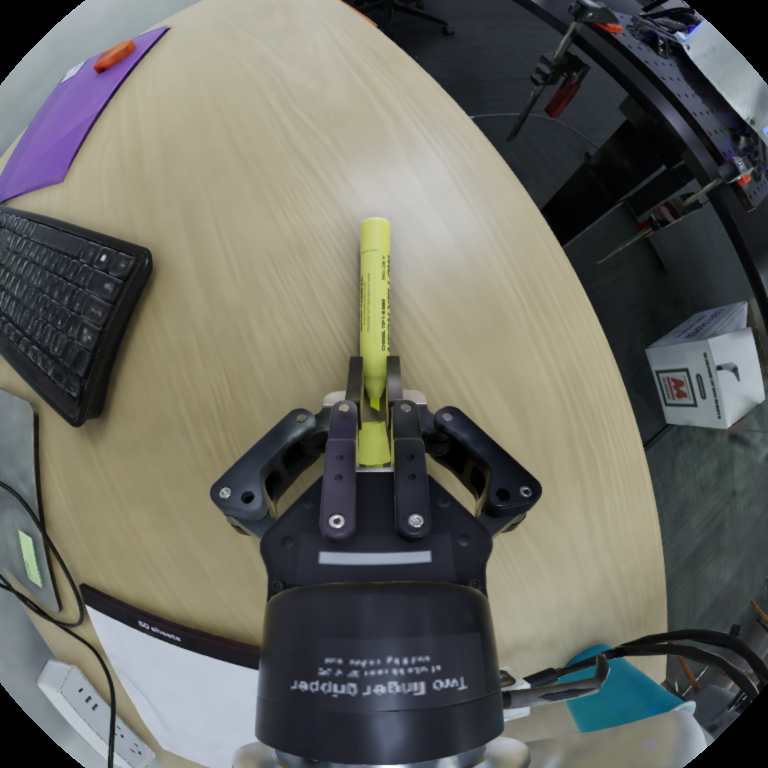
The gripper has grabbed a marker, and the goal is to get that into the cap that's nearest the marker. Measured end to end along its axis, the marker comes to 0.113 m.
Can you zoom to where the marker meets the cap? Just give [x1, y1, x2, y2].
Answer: [310, 360, 410, 460]
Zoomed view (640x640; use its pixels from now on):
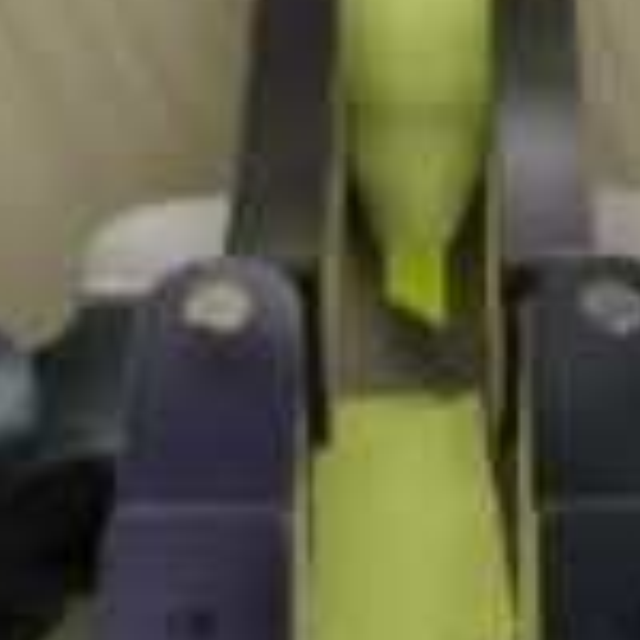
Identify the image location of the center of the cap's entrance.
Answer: (397, 401)
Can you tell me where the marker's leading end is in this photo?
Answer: (425, 323)
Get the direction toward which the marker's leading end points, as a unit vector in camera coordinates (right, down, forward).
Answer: [0.00, 1.00, 0.04]
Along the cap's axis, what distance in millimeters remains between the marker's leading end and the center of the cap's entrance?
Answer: 6.7 mm
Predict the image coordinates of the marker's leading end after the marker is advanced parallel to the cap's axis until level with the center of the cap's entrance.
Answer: (429, 397)
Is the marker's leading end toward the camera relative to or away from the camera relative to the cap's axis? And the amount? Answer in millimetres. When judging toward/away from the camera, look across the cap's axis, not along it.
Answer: Hard to tell from this view: probably between 17.0 mm toward and 10.0 mm away. A closer look or another angle would help.
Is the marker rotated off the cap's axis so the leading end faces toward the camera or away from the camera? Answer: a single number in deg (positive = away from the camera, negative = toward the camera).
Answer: 4
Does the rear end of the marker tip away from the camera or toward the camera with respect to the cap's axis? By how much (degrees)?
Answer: Toward, 4°
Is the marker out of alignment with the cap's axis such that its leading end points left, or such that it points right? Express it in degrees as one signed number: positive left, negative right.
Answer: 3
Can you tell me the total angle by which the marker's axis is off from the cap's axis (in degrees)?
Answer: 5°
